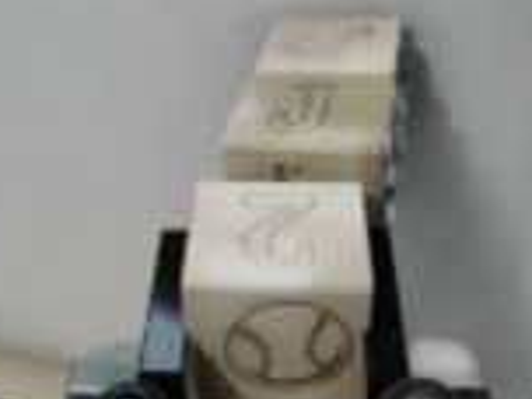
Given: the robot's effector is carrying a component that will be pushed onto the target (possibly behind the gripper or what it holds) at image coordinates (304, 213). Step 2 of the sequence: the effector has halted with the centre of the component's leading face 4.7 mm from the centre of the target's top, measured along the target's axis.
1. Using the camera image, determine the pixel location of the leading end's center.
(278, 243)
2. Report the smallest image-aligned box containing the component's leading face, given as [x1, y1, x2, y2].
[196, 177, 362, 301]
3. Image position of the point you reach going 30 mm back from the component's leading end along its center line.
(276, 353)
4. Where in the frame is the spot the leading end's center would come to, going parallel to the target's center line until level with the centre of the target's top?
(282, 228)
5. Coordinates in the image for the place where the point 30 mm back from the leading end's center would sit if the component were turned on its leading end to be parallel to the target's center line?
(245, 350)
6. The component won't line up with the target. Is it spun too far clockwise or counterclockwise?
It's spun 5° too far clockwise.
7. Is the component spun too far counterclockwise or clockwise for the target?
Clockwise
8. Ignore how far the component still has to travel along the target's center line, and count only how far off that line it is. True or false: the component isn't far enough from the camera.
False
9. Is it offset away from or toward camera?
Away
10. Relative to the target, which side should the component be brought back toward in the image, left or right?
Right
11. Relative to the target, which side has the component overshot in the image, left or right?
Left
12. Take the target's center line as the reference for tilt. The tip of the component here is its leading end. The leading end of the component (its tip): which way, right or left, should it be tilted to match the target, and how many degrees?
Right, 10°
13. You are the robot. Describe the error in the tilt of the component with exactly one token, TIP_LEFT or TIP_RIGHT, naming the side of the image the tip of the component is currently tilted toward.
TIP_LEFT
